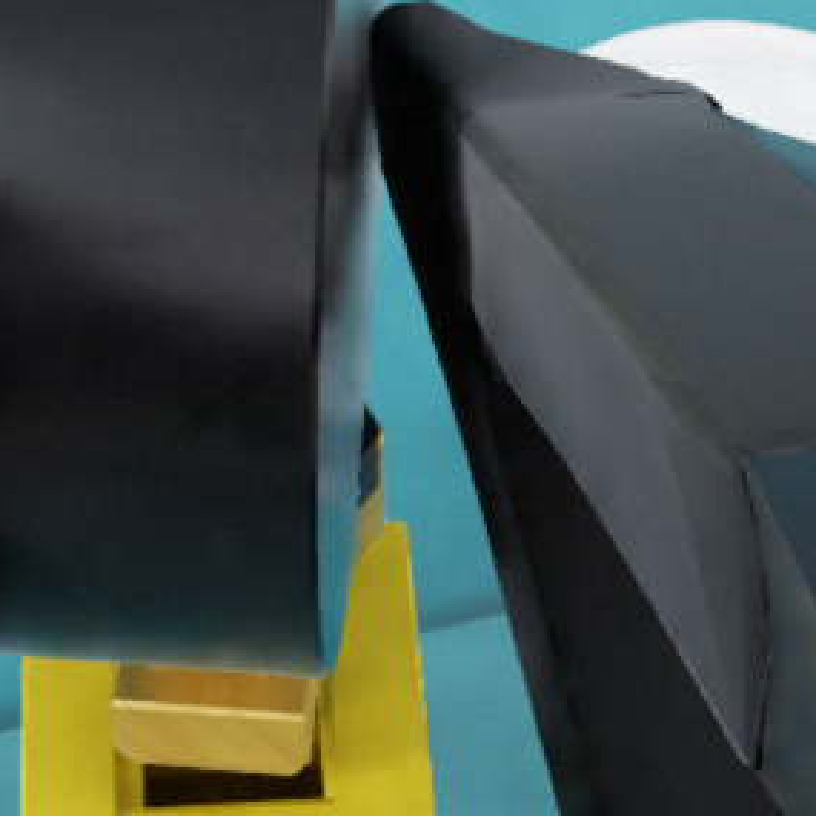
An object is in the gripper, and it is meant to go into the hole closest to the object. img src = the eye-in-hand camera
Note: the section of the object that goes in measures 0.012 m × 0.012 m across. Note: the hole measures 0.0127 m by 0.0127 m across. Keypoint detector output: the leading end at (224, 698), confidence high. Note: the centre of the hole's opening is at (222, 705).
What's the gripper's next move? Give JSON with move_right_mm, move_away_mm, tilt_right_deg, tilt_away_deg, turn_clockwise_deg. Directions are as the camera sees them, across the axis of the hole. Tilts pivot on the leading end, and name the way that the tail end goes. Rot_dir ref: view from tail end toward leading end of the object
{"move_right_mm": -0.1, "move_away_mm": 1.9, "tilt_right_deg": -1, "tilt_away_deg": -2, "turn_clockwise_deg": -8}
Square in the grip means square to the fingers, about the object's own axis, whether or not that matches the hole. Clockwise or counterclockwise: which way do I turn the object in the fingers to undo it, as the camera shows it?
counterclockwise
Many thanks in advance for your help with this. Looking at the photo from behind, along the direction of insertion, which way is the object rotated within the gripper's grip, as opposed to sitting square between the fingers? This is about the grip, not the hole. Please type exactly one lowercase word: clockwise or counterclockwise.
clockwise
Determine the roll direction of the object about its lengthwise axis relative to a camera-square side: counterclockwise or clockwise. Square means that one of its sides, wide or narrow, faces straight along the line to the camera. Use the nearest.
clockwise
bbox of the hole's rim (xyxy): [119, 609, 330, 806]
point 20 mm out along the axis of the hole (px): (206, 532)
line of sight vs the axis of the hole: 30 degrees
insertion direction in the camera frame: [0.05, 0.74, 0.67]
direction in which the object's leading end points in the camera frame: [0.05, 0.76, 0.65]
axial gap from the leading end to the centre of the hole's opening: 4.2 mm
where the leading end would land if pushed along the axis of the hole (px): (227, 732)
